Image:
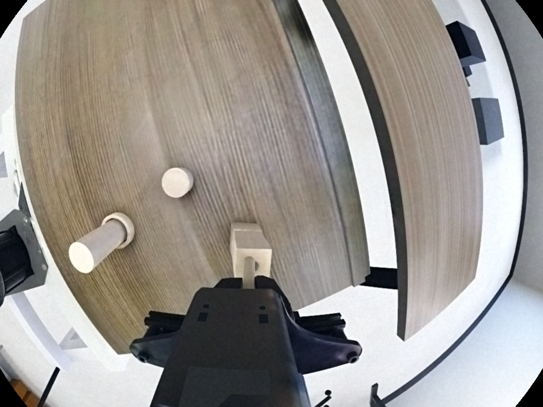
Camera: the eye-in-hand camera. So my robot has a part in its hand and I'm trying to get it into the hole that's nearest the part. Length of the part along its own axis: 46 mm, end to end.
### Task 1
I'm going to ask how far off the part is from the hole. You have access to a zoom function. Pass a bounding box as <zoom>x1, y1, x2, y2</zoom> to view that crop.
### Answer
<zoom>200, 230, 300, 330</zoom>
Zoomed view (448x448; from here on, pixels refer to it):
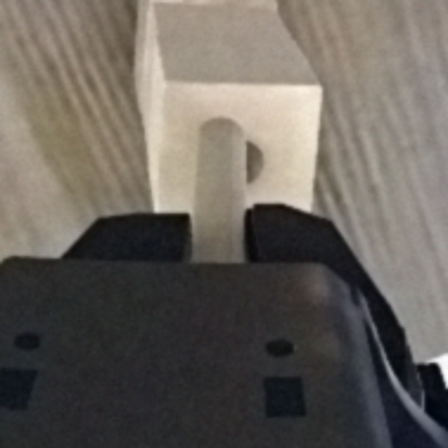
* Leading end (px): [221, 137]
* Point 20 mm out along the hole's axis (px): [256, 216]
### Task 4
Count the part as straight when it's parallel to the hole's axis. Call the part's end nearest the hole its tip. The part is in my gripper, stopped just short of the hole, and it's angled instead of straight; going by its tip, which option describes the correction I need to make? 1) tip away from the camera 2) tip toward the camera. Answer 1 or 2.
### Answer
1
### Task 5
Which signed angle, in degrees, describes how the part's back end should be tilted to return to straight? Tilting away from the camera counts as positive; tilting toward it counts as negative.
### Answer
-3°
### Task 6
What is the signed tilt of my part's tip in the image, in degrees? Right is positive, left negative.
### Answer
9°
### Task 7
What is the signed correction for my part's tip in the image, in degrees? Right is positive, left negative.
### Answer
-9°
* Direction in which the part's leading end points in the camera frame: [-0.08, -0.26, 0.96]
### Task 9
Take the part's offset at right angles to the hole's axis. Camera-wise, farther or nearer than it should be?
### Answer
Nearer
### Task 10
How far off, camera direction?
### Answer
8 mm too close to the camera.
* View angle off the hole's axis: 28°
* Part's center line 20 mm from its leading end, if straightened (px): [237, 189]
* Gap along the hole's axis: 3 mm
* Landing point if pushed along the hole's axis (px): [218, 130]
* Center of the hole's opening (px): [238, 163]
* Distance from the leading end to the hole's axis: 8 mm
